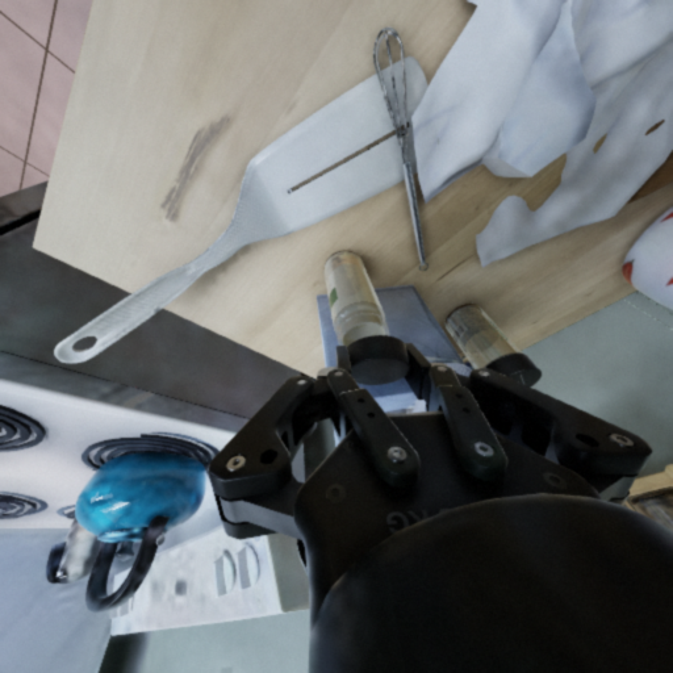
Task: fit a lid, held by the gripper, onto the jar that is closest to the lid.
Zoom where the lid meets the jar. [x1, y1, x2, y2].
[280, 300, 420, 440]
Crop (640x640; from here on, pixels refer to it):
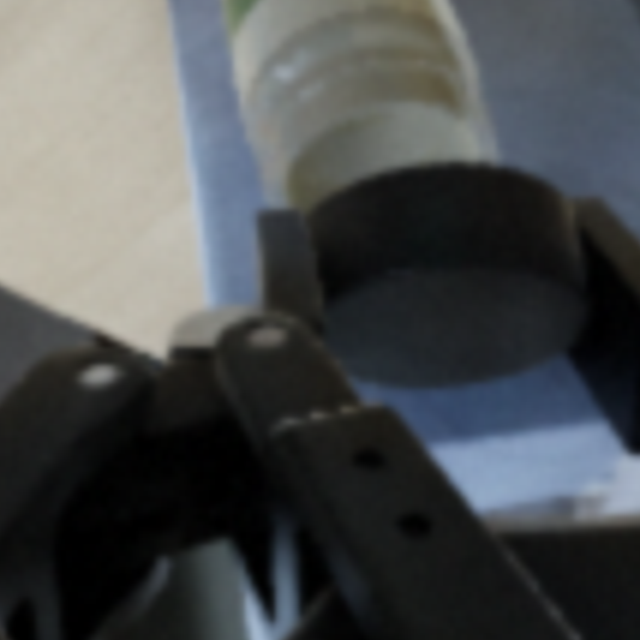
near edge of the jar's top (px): (358, 107)
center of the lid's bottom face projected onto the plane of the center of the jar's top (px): (414, 183)
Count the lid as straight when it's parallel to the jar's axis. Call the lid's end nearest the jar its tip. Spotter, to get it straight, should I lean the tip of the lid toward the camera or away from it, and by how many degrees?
Away from the camera, 9°
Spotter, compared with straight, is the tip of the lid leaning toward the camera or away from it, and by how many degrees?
Toward the camera, 9°
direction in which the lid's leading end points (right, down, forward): [-0.02, -0.83, 0.56]
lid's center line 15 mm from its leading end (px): (444, 329)
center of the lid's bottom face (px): (432, 238)
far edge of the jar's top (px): (408, 256)
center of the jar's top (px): (385, 187)
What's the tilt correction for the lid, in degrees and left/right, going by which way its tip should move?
9° left
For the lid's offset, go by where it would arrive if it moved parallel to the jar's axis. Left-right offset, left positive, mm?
-4.5 mm
